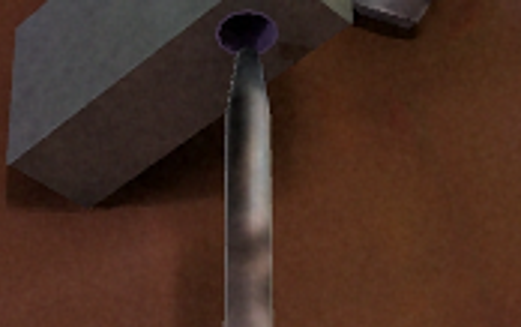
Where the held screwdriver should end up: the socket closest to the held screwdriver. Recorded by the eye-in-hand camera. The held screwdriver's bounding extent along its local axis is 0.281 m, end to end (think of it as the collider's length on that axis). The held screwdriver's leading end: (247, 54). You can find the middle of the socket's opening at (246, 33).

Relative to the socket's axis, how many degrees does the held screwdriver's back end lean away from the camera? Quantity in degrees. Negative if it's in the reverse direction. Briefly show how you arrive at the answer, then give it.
Leading end at (247, 54)
30 mm back along its center line: (253, 211)
If it were straight, that would be at (252, 224)
The difference has a component of 12.5 px nearer to the camera
At about 4.76 px/mm, that's 12.5 / 4.76 = 2.6 mm
Its back end leans asin(2.6 / 30) = 5° that way, so its leading end points further from the camera
So: -5
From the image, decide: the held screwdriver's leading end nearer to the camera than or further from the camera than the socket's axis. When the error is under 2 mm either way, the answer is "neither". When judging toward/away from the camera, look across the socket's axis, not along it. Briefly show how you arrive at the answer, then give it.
Leading end at (247, 54), socket at (246, 33)
Gap along the axis ≈ 3.7 mm
Pushed straight in, it lands at (247, 35)
Its miss has a component of 1.8 px further from the camera
Scale that way ≈ 5.14 px/mm
Offset = 1.8 / 5.14 = 0.4 mm
So: neither
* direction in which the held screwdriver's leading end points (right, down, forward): [-0.02, -0.84, 0.55]
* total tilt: 5 degrees
